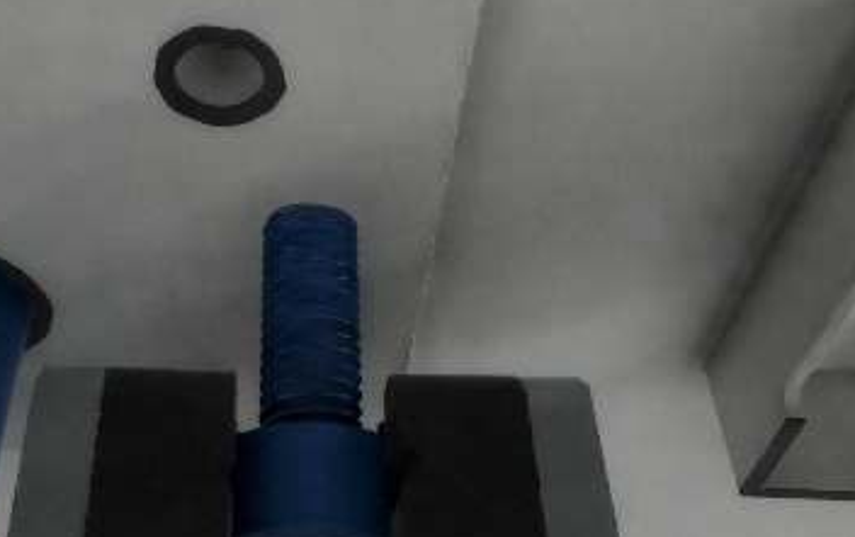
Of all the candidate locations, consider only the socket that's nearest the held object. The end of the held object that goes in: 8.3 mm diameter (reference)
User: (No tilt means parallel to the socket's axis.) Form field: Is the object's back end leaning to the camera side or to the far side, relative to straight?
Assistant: The back end leans 11.7° to the far side.
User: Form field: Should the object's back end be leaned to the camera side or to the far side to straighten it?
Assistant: The back end should be leaned 11.7° to the camera side.
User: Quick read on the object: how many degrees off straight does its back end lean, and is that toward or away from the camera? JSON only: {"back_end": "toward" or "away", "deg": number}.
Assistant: {"back_end": "away", "deg": 11.7}
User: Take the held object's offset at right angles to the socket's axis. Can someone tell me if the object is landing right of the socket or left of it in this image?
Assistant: It's landing right of it.
